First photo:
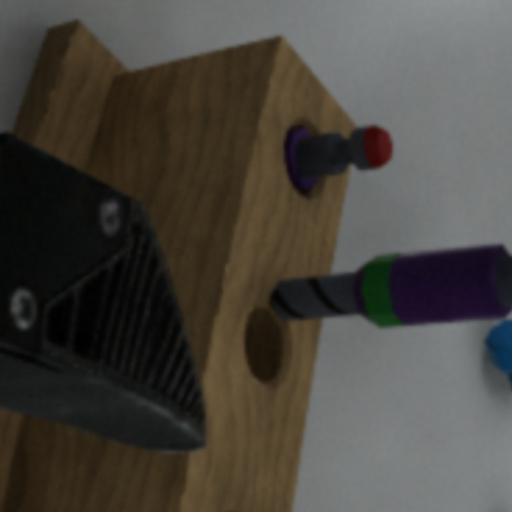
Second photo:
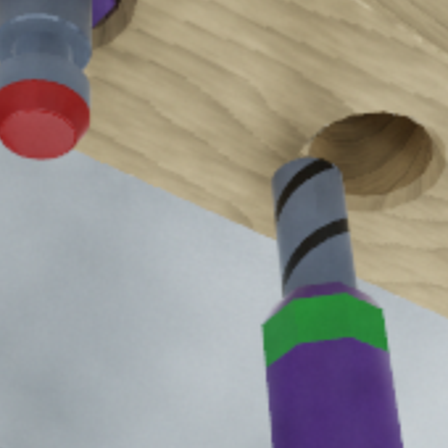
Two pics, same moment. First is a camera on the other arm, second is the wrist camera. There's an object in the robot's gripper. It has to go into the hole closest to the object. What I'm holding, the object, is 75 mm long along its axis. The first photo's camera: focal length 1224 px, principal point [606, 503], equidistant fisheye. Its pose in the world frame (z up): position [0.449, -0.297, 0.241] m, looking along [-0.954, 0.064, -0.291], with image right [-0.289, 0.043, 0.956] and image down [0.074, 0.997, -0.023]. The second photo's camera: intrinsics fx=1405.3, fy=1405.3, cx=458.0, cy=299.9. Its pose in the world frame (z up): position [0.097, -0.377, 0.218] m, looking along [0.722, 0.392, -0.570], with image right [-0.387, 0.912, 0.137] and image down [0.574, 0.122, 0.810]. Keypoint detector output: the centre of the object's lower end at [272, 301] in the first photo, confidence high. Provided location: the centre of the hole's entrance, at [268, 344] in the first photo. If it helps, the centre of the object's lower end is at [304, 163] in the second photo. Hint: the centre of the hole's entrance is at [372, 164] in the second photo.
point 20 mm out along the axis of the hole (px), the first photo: [348, 336]
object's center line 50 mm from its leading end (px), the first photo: [485, 282]
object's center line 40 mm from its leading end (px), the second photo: [336, 434]
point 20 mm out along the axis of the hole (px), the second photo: [388, 287]
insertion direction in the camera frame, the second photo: [-0.14, -0.81, 0.57]
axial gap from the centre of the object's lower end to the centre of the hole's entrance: 2 mm
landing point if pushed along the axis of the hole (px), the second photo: [303, 154]
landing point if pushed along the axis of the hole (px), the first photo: [266, 302]
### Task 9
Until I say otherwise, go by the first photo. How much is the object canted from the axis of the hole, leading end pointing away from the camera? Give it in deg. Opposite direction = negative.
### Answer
0
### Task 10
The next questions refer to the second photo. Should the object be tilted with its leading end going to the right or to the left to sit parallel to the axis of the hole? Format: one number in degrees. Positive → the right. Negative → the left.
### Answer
1
